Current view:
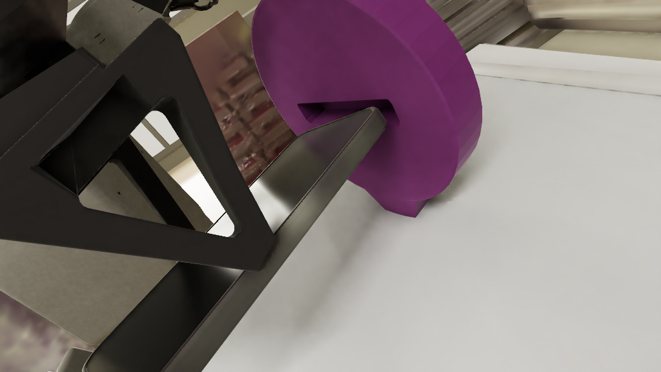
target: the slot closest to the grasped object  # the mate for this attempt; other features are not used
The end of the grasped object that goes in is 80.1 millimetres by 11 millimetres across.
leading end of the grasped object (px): (340, 126)
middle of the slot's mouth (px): (342, 113)
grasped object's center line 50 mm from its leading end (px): (291, 182)
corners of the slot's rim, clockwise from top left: (296, 103), (389, 98), (402, 125), (308, 123)
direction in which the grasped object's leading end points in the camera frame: [0.53, -0.68, 0.50]
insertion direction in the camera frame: [0.63, -0.69, 0.37]
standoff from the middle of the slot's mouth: 6.4 mm
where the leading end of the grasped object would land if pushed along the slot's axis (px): (347, 119)
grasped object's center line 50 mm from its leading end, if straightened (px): (283, 183)
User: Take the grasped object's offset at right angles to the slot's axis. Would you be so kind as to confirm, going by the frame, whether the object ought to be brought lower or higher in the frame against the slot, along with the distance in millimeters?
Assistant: Higher, 4.8 mm
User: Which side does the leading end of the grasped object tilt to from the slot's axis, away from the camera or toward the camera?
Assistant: away
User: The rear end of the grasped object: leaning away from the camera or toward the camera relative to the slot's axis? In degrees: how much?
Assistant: toward, 9°
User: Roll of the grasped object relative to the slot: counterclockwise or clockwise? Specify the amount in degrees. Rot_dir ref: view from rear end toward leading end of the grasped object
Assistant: counterclockwise, 10°
